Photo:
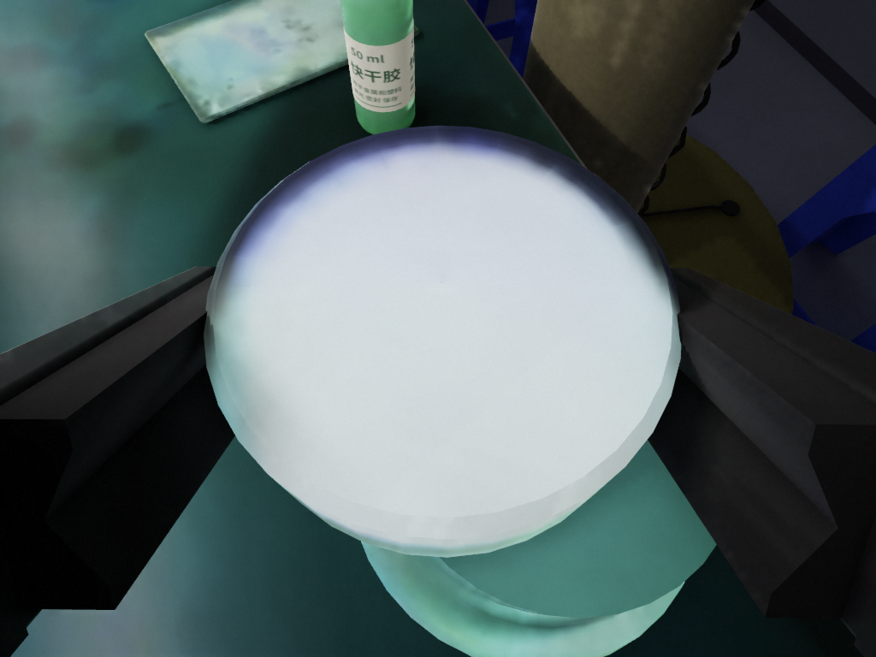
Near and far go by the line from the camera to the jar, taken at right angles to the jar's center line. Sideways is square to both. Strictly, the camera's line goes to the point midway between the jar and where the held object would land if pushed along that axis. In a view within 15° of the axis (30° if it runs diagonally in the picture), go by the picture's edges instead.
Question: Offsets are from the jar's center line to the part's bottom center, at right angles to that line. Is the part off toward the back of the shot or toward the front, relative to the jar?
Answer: Toward the back

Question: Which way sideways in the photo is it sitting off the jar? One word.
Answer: left

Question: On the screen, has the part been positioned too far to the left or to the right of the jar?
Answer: It has been positioned too far to the left.

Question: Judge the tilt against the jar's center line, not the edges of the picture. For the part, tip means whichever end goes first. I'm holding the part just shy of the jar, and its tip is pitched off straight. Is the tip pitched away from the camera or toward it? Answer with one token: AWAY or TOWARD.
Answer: TOWARD

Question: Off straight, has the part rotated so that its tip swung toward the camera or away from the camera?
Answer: Toward the camera

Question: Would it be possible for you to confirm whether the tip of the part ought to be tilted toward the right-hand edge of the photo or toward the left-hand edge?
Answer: It ought to be tilted toward the left-hand edge.
